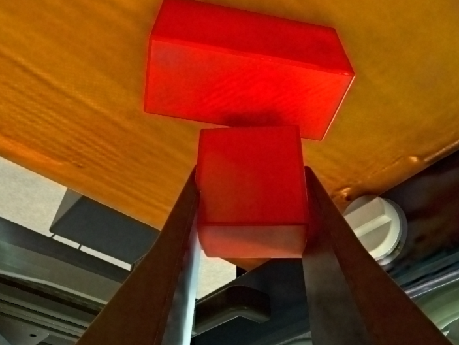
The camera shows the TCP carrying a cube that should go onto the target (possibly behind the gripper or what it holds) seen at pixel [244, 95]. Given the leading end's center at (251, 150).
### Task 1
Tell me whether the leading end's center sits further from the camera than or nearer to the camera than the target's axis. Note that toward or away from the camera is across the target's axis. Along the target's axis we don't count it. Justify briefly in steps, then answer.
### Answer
Leading end at (251, 150), target at (244, 95)
Gap along the axis ≈ 6.0 mm
Pushed straight on, it lands at (251, 138)
Its miss has a component of 43.0 px further from the camera
Scale that way ≈ 2.36 px/mm
Offset = 43.0 / 2.36 = 18.2 mm
=> further

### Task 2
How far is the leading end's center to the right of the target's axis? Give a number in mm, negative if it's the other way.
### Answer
1.5

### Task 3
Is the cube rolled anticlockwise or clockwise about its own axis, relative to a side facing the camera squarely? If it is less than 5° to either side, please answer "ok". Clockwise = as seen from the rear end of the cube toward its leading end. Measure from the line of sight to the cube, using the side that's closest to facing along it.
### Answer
ok

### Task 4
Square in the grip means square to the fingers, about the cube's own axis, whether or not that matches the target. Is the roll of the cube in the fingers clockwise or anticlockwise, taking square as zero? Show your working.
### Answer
Across its leading end, its midline runs from (206, 152) to (298, 149)
Square in the fingers, that would run from (205, 149) to (297, 152)
So it's rolled about 6° anticlockwise
=> anticlockwise

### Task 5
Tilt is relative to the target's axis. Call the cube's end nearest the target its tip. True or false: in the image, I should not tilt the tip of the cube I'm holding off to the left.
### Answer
False

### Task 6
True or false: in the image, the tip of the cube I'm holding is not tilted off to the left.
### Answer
True

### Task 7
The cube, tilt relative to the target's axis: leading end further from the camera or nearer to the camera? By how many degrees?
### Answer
nearer, 14°

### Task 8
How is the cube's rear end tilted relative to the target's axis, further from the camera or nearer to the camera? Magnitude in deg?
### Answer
further, 14°

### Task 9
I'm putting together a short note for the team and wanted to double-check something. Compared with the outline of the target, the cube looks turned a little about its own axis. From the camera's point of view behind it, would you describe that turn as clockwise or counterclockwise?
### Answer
Counterclockwise

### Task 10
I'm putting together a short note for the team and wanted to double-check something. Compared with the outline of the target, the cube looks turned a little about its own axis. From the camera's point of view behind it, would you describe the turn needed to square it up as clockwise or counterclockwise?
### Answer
Clockwise
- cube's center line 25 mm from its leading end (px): (252, 227)
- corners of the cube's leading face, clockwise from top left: (199, 127), (300, 123), (297, 170), (212, 172)
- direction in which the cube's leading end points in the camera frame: [0.03, -0.79, 0.61]
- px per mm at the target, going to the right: 3.3
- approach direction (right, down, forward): [0.02, -0.63, 0.78]
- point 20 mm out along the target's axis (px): (246, 140)
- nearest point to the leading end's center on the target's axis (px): (245, 107)
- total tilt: 14°
